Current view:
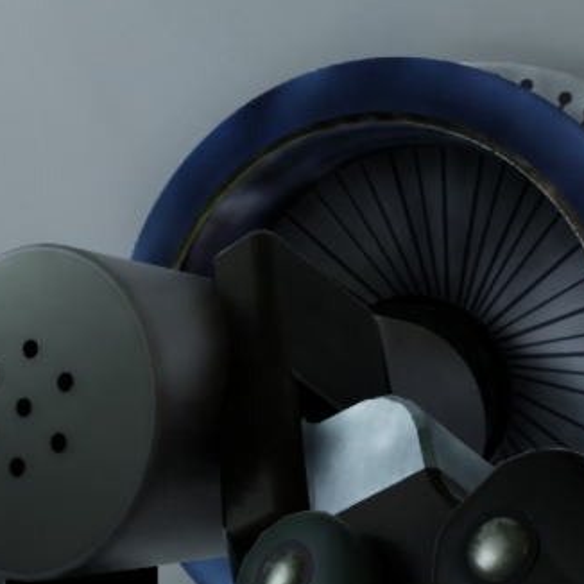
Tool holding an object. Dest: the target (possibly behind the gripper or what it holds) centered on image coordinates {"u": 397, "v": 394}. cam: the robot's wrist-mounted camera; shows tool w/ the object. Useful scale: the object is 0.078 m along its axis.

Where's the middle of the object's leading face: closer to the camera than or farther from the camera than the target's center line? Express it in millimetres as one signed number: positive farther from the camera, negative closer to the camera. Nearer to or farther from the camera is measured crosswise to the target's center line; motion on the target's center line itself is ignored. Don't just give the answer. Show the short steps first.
Leading end at [384, 424], target at [397, 394]
Gap along the axis ≈ 16.1 mm
Pushed straight on, it lands at [422, 420]
Its miss has a component of 22.0 px closer to the camera
Scale that way ≈ 5.81 px/mm
Offset = 22.0 / 5.81 = 3.8 mm
Answer: -3.8

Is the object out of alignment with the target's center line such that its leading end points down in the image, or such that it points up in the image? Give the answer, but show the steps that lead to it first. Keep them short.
Leading end at [384, 424]
50 mm back along its center line: [194, 415]
If it were straight, that would be at [212, 443]
The difference has a component of 29.2 px up in the image
At about 9.0 px/mm, that's 29.2 / 9.0 = 3.2 mm
Its rear end leans asin(3.2 / 50) = 4° that way, so its leading end points down in the image
Answer: down

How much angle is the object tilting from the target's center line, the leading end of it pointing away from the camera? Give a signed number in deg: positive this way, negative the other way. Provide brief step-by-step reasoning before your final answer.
If it were straight, the object would be seen about 23° from end-on
It's seen about 25° from end-on
Its rear end leans 25 - 23 = 2° farther from the camera, so its leading end points closer to the camera
Answer: -2

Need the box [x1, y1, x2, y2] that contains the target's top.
[315, 303, 486, 486]

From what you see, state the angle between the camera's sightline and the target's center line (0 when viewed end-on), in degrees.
22 deg

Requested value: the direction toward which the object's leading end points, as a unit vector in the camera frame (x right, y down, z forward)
[0.56, 0.17, 0.81]

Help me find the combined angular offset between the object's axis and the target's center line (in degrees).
4 deg
